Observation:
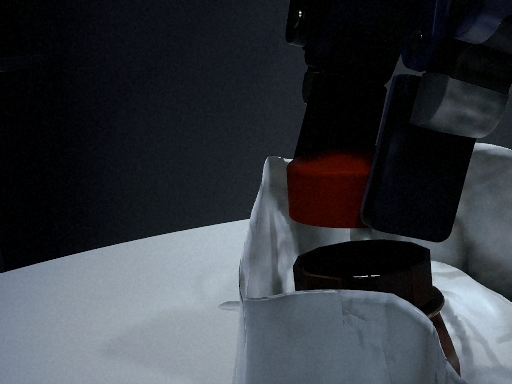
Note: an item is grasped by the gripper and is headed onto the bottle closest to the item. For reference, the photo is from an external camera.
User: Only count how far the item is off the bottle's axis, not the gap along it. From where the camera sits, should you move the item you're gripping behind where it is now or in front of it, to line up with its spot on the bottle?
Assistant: In front

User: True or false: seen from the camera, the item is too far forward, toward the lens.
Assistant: False

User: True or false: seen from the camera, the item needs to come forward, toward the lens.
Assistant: True

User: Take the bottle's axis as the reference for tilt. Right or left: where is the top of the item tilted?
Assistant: right

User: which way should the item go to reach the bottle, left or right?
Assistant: left
